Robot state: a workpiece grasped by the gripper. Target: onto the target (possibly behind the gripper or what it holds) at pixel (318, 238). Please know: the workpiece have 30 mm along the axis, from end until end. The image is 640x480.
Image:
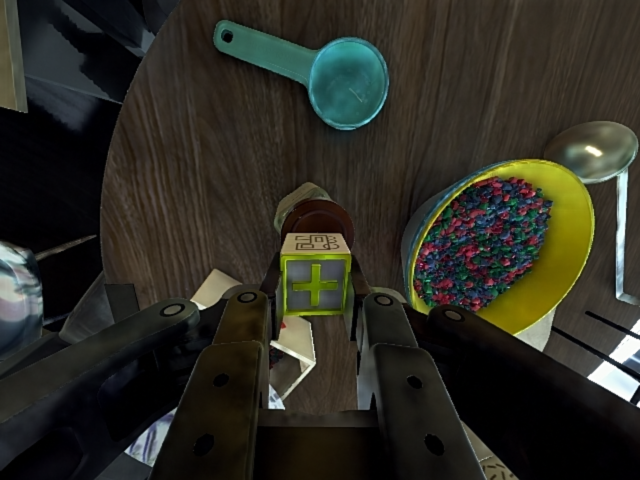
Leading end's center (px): (313, 258)
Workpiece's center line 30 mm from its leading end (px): (314, 286)
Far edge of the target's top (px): (329, 270)
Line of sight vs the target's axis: 19°
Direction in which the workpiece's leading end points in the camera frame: [-0.04, -0.31, 0.95]
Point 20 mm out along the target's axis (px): (323, 250)
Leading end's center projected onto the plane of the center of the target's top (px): (311, 251)
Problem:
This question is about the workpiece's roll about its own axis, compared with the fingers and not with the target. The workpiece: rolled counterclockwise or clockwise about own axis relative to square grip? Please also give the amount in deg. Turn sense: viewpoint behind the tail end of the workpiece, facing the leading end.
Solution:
Counterclockwise, 2°
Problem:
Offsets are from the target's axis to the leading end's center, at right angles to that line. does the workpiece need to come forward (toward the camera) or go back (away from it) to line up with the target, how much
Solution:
forward, 6 mm
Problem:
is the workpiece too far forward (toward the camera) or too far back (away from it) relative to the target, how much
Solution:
too far back, 6 mm
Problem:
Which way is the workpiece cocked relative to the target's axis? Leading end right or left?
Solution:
Right
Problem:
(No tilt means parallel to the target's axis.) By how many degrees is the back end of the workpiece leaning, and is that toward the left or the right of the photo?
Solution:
5°, toward the left.
